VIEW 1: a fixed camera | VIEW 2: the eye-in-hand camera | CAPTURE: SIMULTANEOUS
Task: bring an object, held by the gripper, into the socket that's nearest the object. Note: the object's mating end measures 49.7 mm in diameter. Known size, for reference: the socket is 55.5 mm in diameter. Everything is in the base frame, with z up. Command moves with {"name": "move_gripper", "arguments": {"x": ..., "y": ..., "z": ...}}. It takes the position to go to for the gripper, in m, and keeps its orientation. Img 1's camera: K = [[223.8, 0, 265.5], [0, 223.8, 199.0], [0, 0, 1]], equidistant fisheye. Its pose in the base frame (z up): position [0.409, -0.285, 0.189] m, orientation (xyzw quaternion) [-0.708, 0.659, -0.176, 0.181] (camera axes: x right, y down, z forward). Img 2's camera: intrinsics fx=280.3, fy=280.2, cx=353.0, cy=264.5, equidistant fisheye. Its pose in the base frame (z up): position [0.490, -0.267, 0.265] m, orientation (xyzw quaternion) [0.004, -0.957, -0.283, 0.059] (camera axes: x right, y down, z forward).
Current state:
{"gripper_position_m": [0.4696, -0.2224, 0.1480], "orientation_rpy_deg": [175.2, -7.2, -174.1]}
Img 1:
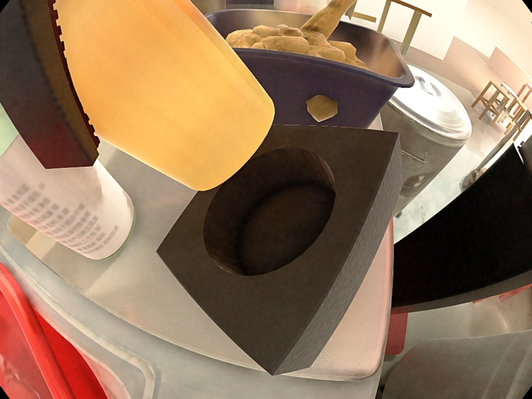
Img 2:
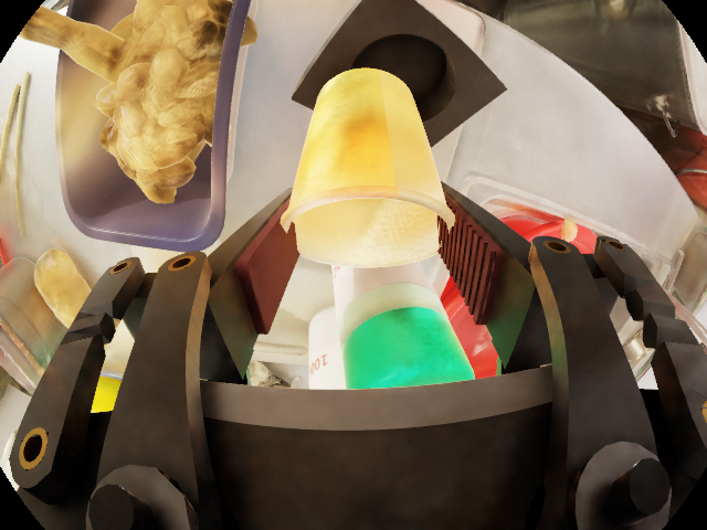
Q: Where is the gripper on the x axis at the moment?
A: 0.4696 m
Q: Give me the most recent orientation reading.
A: [175.2, -7.2, -174.1]
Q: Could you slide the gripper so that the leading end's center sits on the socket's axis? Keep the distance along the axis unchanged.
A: {"name": "move_gripper", "arguments": {"x": 0.4511, "y": -0.2276, "z": 0.1536}}
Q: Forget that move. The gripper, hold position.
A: {"name": "move_gripper", "arguments": {"x": 0.4696, "y": -0.2224, "z": 0.1480}}
